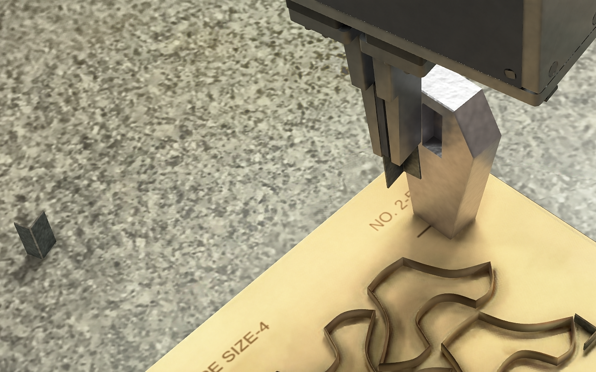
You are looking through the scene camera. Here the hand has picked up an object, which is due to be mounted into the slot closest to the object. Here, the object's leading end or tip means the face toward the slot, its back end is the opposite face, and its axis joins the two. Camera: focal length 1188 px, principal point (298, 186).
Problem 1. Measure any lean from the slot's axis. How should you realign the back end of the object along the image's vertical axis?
Tilt it up
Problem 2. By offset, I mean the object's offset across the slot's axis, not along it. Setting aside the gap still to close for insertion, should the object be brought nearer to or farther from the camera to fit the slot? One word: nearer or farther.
nearer
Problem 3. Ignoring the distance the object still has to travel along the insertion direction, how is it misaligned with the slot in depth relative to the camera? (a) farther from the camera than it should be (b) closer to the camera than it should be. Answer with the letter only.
a
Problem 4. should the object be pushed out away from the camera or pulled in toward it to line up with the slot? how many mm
pulled in toward the camera, 6.5 mm
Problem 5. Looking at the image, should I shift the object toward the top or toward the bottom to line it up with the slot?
Shift it toward the top of the image.
